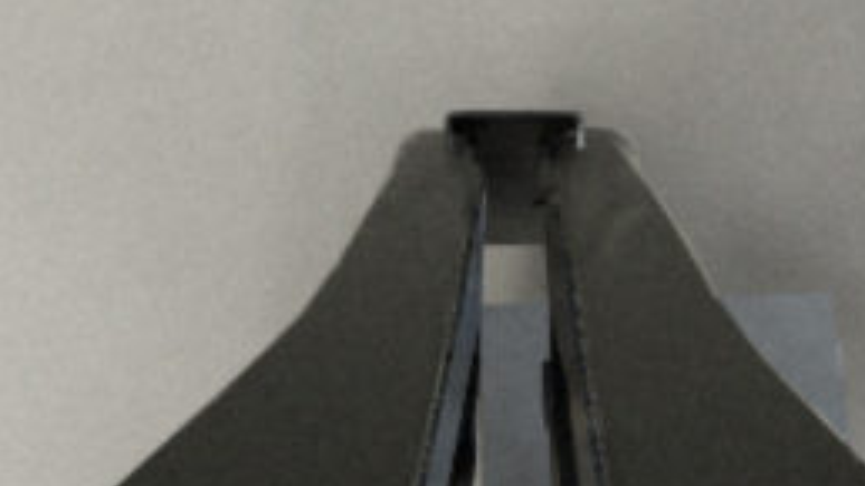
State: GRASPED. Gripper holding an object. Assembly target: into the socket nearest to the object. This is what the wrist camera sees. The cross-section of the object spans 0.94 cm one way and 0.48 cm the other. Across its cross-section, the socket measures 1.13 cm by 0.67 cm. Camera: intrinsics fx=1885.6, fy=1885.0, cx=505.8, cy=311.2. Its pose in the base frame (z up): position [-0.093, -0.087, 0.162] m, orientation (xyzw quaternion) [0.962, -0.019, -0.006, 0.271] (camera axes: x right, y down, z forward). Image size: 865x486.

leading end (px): (519, 268)
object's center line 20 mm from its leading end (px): (514, 149)
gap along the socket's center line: 20 mm
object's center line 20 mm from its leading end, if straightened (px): (510, 112)
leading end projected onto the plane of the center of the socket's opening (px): (525, 389)
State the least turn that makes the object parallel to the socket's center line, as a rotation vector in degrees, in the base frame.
[-8, 0, 1]
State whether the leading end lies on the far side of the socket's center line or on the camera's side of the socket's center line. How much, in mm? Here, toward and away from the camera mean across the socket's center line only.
0 mm
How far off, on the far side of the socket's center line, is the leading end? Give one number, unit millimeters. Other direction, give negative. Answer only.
0
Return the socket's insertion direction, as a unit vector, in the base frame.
[0.00, -0.89, -0.46]
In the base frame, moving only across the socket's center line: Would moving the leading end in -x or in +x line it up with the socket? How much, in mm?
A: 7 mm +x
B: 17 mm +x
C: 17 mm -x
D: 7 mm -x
A
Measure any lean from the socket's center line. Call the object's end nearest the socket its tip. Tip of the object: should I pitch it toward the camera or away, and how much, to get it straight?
Toward, 8°
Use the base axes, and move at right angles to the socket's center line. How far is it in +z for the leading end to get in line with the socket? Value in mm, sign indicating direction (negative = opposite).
0
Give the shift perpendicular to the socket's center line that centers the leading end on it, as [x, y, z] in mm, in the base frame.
[6.9, -0.2, 0.4]
